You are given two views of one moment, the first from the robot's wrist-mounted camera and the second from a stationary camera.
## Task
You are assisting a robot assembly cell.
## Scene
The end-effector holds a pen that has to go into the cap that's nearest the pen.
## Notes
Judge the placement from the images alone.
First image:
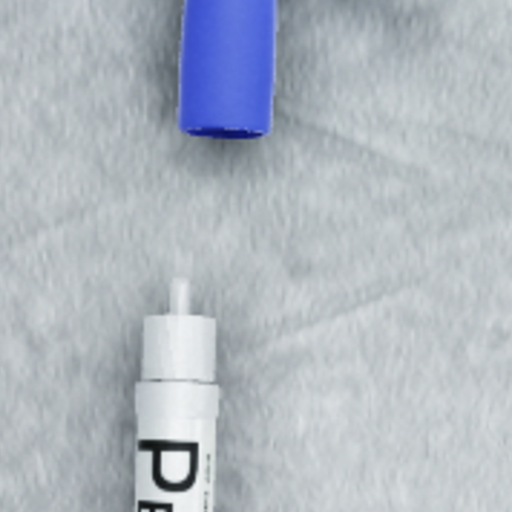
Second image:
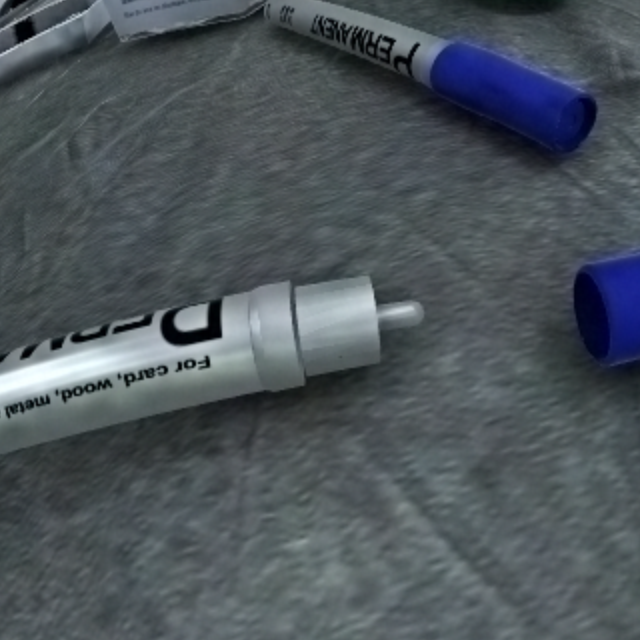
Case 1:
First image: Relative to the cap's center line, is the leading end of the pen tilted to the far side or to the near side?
far side

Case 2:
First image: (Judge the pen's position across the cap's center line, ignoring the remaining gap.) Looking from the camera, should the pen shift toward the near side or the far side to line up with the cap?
Far side

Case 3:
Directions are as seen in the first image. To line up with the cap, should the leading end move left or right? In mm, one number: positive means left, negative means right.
-6

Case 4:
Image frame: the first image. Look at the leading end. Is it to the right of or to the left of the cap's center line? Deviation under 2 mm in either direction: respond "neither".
left
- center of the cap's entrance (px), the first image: [224, 133]
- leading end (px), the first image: [181, 275]
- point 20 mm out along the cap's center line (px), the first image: [218, 249]
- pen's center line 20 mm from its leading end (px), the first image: [177, 388]
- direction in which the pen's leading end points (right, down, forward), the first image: [0.03, -1.00, -0.04]
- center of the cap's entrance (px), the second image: [591, 316]
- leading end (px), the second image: [423, 311]
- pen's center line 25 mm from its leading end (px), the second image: [260, 340]
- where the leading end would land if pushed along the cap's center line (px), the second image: [577, 276]
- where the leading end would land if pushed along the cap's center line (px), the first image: [187, 129]
